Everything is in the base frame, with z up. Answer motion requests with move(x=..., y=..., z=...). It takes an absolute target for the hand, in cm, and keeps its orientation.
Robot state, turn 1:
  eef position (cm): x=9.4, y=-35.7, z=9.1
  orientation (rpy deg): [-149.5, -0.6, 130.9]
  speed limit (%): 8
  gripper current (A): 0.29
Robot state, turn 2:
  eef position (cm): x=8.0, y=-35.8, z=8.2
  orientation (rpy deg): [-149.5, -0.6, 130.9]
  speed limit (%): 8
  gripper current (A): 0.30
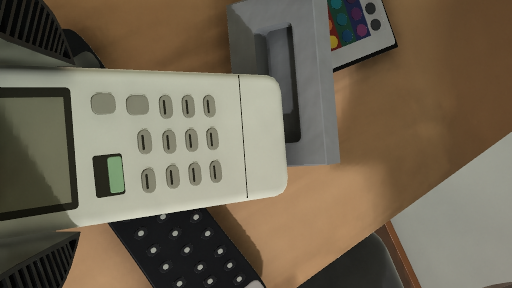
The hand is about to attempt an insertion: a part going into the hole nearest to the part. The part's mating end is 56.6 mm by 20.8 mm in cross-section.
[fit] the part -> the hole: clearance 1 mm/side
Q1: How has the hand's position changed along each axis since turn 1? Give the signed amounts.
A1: x=-1.4, y=-0.1, z=-0.9
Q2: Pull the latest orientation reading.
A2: [-149.5, -0.6, 130.9]
